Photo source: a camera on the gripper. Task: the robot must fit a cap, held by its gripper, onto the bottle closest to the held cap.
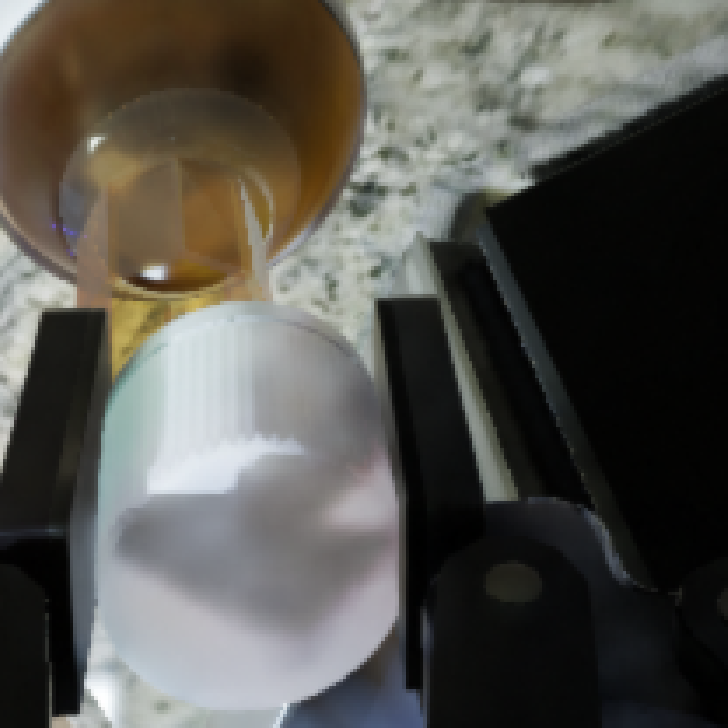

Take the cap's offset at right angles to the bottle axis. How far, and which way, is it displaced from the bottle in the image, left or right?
6 mm right
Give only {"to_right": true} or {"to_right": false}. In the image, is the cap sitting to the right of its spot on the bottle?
{"to_right": true}
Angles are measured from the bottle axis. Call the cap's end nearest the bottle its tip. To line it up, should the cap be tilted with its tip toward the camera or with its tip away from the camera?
Tilt it 7° with its tip toward the camera.
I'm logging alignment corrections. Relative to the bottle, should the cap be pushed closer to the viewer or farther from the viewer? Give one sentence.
It should be pushed farther from the viewer.
